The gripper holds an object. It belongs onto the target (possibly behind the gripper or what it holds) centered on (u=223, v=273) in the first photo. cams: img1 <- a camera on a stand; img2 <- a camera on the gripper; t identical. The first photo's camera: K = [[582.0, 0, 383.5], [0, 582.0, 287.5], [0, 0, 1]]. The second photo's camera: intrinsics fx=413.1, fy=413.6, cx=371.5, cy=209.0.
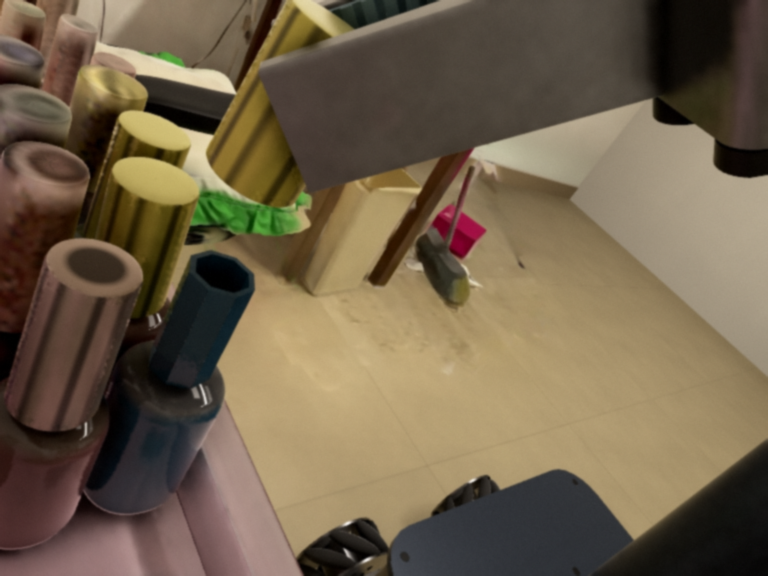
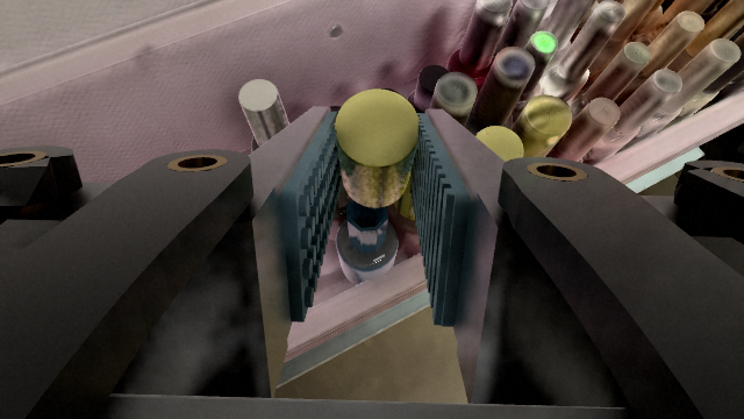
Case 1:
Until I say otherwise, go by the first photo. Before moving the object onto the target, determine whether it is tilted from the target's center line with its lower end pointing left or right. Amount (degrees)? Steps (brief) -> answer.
Lower end at [252, 175]
30 mm back along its center line: [325, 51]
If it were straight, that would be at [311, 43]
The difference has a component of 15.9 px right
At about 5.53 px/mm, that's 15.9 / 5.53 = 2.9 mm
Its rear end leans asin(2.9 / 30) = 6° that way, so its lower end points left
Answer: 6 deg left

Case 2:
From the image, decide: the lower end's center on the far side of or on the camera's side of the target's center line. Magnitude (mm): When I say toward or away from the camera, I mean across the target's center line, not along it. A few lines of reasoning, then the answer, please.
The first photo: lower end at [252, 175], target at [223, 273]
The second photo: lower end at [375, 176], target at [367, 211]
Let g be the gap along the axis, d the offset away from the first photo's camera, and s the offset to the right in the first photo
s ≈ -3.1 mm
In the first photo it looks 21.2 mm out along the axis: 0.82 g + 0.57 d + 0.01 s = 21.2
In the second photo it looks 2.5 mm across the axis (right is positive): 0.99 d - 0.14 s = 2.5
Solving: g = 24.4 mm, d = 2.1 mm
Answer: 2.1 mm to the far side

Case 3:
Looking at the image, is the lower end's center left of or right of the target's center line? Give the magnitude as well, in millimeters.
3.1 mm left
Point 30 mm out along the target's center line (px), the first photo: [274, 164]
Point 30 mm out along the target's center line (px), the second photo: [367, 176]
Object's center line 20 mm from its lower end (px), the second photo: [376, 151]
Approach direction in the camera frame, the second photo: [-0.01, 0.35, 0.94]
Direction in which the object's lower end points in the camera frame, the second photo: [-0.01, 0.26, 0.96]
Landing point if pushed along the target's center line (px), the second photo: [373, 204]
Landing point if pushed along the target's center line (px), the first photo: [212, 262]
